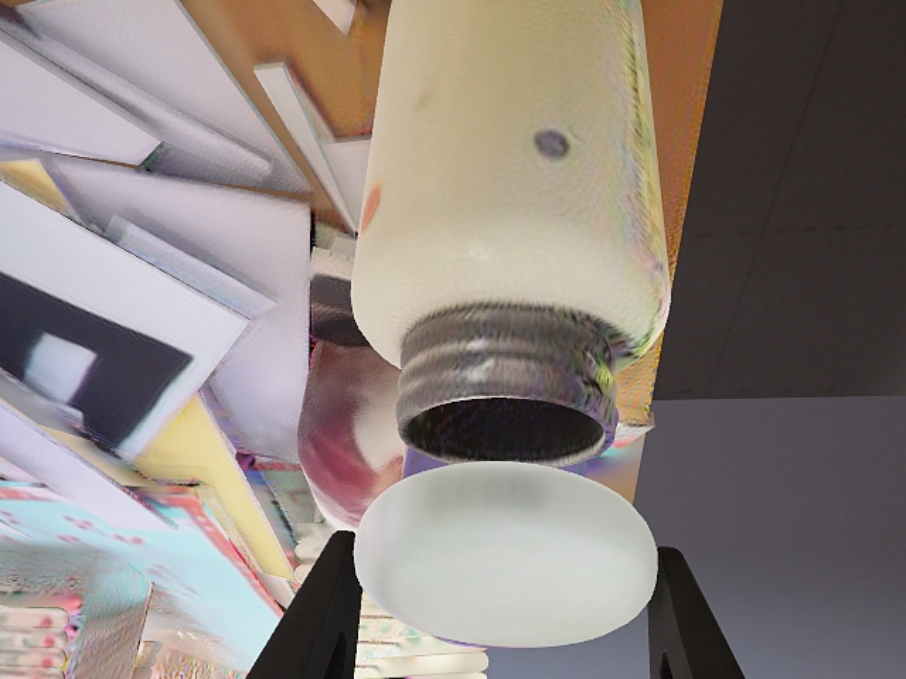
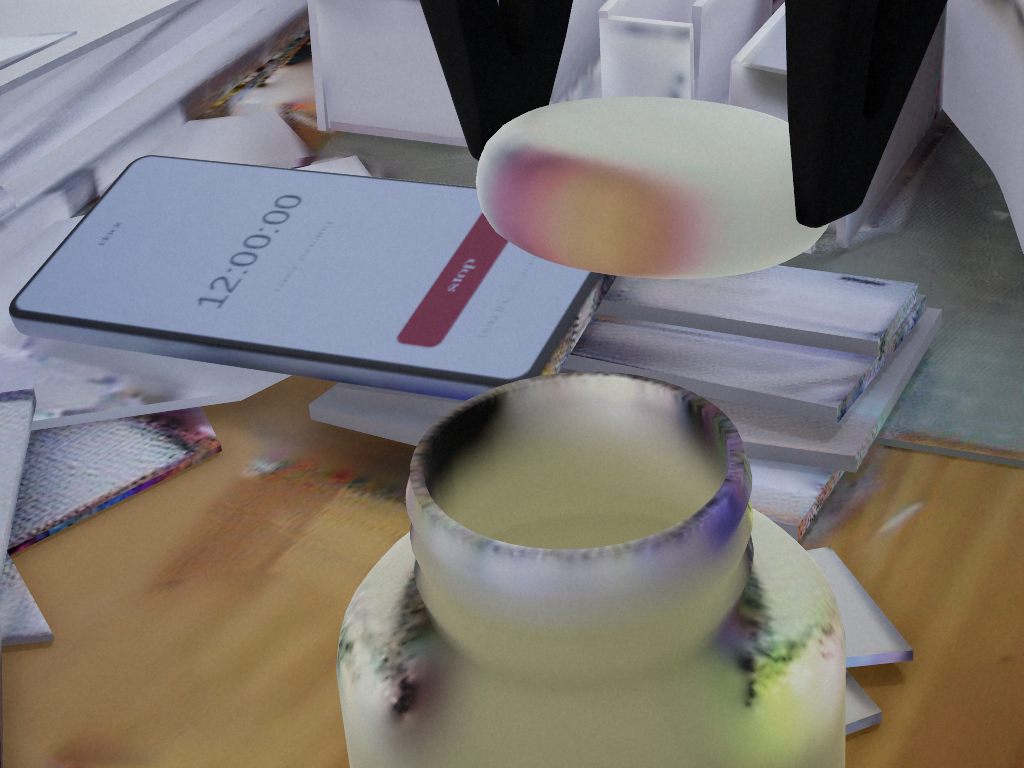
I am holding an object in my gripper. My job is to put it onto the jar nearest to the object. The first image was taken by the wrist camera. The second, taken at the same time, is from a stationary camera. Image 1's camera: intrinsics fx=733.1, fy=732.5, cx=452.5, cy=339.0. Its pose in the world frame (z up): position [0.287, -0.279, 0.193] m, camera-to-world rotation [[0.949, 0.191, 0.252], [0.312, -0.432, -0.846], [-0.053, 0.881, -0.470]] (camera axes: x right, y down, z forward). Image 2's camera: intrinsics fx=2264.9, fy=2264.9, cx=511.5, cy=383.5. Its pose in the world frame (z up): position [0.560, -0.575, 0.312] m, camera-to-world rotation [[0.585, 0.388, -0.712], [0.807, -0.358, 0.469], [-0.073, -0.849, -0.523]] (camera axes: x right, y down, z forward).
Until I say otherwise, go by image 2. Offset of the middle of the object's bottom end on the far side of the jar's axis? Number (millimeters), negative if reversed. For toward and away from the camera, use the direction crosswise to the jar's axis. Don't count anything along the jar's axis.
+20
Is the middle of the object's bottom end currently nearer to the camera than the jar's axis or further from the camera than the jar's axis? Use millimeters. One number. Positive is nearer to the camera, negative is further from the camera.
-20
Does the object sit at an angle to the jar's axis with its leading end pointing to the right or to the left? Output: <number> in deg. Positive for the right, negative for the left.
-6
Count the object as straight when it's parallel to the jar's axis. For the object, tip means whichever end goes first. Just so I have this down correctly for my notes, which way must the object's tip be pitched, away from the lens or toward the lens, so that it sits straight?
Away
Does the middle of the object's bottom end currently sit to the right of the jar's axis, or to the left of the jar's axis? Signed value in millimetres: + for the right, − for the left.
+13
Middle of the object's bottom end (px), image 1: (504, 521)
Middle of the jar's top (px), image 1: (505, 437)
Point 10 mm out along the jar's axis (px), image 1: (504, 481)
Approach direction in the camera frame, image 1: [0.05, -0.88, 0.47]
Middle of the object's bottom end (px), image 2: (652, 234)
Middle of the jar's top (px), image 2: (576, 459)
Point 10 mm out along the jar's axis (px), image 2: (572, 399)
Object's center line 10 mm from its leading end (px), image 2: (656, 166)
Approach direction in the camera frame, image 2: [0.07, 0.85, 0.52]
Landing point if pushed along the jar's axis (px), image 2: (659, 380)
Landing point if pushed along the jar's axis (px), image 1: (507, 393)
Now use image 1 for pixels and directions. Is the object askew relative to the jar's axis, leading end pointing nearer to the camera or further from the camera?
Further
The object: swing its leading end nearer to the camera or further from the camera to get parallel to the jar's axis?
Nearer
